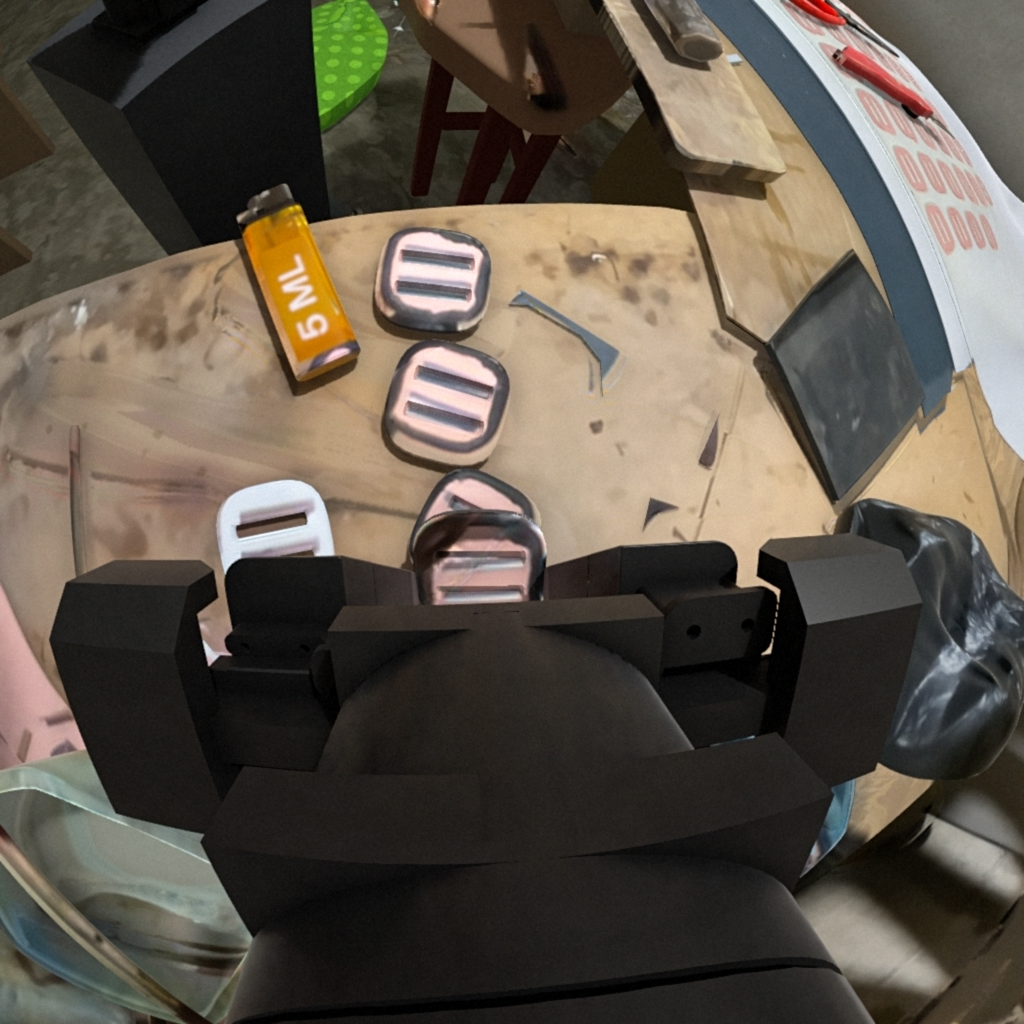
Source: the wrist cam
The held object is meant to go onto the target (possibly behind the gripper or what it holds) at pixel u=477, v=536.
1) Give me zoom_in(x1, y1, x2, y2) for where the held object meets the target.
zoom_in(310, 450, 630, 770)
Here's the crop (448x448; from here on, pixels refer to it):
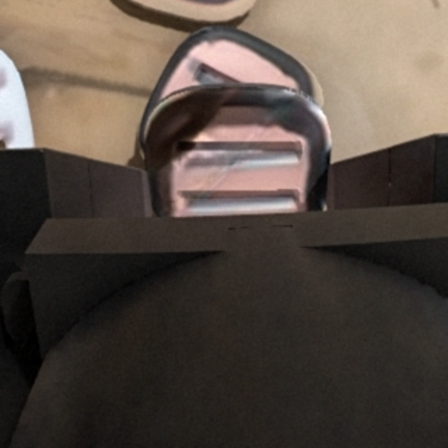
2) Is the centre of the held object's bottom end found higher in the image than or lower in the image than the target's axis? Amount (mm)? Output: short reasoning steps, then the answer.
Leading end at [237, 160], target at [234, 121]
Gap along the axis ≈ 11.4 mm
Pushed straight on, it lands at [229, 155]
Its miss has a component of 33.8 px toward the bottom of the picture
Scale that way ≈ 3.79 px/mm
Offset = 33.8 / 3.79 = 8.9 mm
Final answer: lower, 8.9 mm
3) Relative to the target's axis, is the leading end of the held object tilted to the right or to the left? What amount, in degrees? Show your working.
Leading end at [237, 160]
10 mm back along its center line: [237, 184]
If it were straight, that would be at [245, 165]
The difference has a component of 7.0 px to the left
At about 4.19 px/mm, that's 7.0 / 4.19 = 1.7 mm
Its tail end leans asin(1.7 / 10) = 10° that way, so its leading end points to the right
Final answer: right, 10°
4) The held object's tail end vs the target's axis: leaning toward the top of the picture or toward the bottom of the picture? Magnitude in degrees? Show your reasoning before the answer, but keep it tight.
Leading end at [237, 160]
10 mm back along its center line: [237, 184]
If it were straight, that would be at [245, 165]
The difference has a component of 19.2 px toward the bottom of the picture
At about 4.22 px/mm, that's 19.2 / 4.22 = 4.5 mm
Its tail end leans asin(4.5 / 10) = 27° that way, so its leading end points toward the top of the picture
Final answer: down, 27°
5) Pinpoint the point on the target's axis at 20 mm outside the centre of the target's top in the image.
[249, 127]
